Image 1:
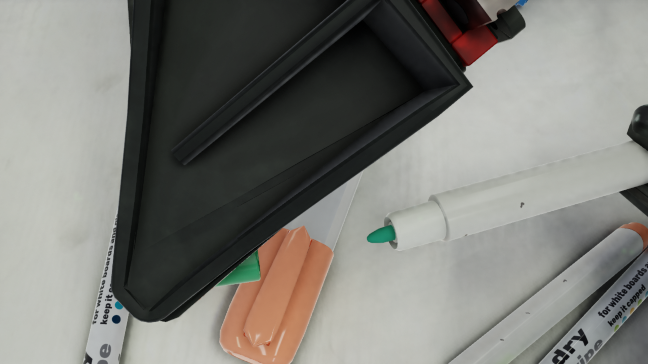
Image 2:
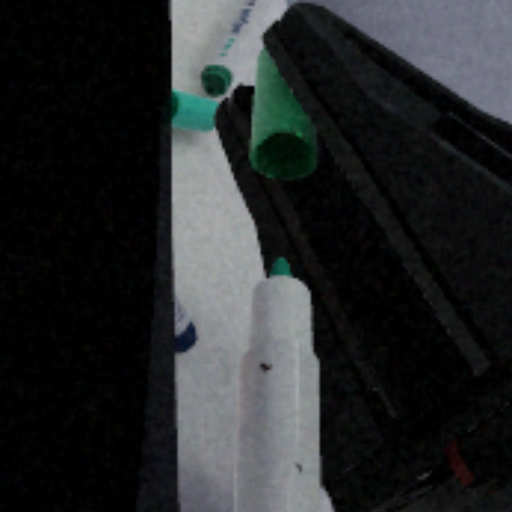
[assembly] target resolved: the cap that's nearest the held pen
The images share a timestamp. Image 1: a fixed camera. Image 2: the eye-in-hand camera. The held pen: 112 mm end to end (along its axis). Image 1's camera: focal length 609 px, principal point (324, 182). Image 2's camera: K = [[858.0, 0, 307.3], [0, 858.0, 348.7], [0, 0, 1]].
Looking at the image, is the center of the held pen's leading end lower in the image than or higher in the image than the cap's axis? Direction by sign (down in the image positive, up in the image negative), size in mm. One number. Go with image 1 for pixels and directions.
0

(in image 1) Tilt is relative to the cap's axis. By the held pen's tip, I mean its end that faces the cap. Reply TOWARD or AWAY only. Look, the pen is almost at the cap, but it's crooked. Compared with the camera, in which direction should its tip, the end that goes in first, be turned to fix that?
AWAY

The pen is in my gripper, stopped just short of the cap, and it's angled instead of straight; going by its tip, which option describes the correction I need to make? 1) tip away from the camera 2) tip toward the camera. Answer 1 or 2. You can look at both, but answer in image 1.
1

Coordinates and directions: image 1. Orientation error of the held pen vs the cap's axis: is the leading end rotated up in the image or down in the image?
down

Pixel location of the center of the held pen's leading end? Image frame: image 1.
(366, 239)

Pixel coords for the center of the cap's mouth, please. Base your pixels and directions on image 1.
(257, 255)

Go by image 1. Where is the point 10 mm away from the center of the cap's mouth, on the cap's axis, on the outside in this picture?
(300, 249)

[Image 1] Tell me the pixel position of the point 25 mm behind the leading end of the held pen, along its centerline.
(462, 212)

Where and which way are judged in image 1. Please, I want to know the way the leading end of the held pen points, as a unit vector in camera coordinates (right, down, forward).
[-0.95, 0.24, -0.22]

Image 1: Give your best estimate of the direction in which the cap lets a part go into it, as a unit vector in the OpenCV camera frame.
[-0.99, 0.13, -0.09]

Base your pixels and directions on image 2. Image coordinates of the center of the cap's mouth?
(284, 156)

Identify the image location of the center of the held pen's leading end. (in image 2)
(281, 258)

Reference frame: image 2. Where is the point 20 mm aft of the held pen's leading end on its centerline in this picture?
(279, 369)

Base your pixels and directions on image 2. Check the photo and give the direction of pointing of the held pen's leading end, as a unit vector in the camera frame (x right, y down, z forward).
[0.00, -0.87, 0.49]

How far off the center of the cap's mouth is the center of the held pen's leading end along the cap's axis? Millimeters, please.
26 mm

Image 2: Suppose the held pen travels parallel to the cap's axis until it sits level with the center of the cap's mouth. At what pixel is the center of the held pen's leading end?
(284, 157)

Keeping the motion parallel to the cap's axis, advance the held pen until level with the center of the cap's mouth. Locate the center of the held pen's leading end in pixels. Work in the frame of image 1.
(257, 255)

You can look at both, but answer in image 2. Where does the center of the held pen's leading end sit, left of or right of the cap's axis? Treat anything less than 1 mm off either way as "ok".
ok
